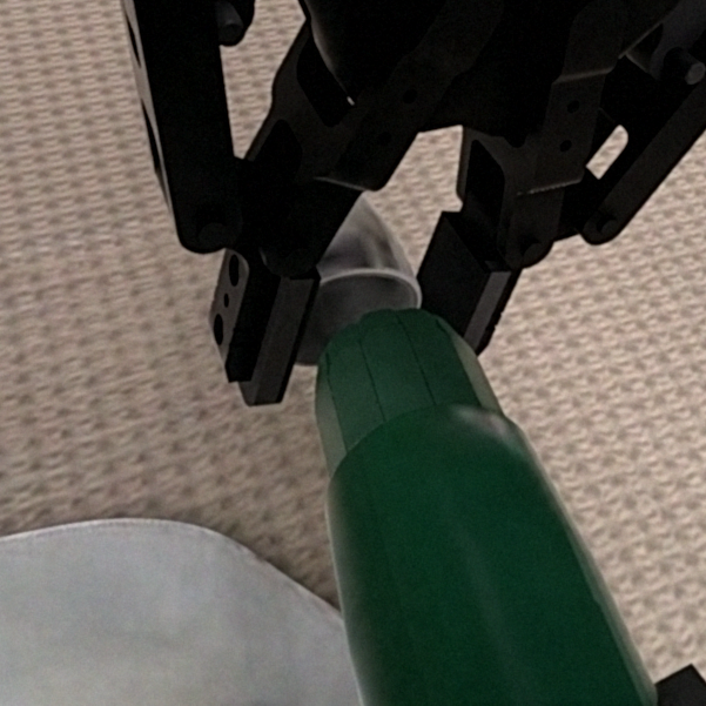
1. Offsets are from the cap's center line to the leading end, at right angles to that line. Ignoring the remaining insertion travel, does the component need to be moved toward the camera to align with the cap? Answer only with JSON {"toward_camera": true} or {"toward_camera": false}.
{"toward_camera": false}
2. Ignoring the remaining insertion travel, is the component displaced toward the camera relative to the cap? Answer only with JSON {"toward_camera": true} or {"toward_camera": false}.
{"toward_camera": true}
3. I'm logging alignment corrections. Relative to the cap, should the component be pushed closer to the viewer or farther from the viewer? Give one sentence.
It should be pushed farther from the viewer.
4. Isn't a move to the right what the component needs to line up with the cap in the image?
No
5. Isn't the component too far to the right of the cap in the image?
Yes
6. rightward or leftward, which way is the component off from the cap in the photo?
rightward
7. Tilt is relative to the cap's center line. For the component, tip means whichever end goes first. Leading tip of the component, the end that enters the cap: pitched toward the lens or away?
Away
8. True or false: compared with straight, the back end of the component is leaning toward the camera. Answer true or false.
true
